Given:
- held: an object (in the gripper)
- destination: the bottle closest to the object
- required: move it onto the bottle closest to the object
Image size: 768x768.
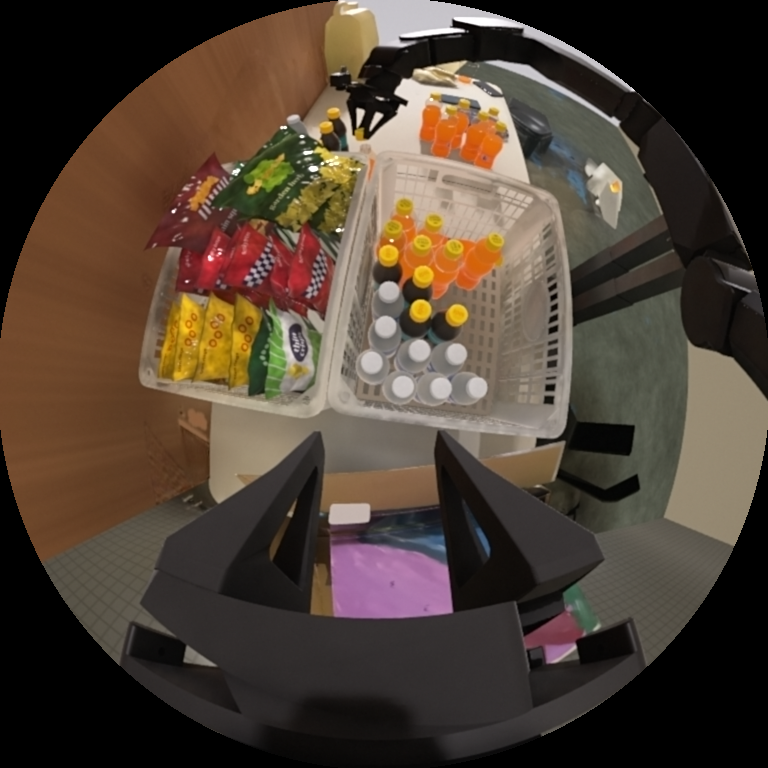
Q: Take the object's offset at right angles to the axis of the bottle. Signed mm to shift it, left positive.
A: -4 mm

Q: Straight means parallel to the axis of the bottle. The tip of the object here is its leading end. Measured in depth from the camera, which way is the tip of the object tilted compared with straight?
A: Toward the camera

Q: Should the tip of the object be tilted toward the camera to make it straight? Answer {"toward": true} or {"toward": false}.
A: {"toward": false}

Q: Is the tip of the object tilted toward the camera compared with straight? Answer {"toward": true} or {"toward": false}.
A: {"toward": true}
